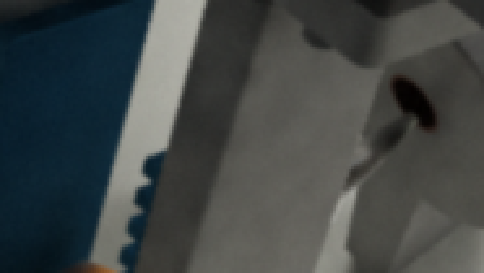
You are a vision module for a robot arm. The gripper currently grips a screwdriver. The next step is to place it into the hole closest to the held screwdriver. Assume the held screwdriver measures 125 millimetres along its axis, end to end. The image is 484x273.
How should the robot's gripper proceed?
Shift the screwdriver 1.3 mm toward the top of the picture and 1.3 mm to the near side. Then push it straight in.
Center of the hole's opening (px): (414, 103)
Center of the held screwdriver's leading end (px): (413, 116)
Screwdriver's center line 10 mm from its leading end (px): (355, 163)
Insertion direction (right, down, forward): [0.69, -0.57, 0.46]
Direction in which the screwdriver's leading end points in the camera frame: [0.67, -0.59, 0.45]
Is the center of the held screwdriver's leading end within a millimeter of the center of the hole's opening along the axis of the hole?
Yes
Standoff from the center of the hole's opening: 0.6 mm
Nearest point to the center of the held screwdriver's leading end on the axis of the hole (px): (410, 105)
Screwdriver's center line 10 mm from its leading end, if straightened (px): (354, 161)
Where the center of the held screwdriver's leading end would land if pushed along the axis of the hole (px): (417, 114)
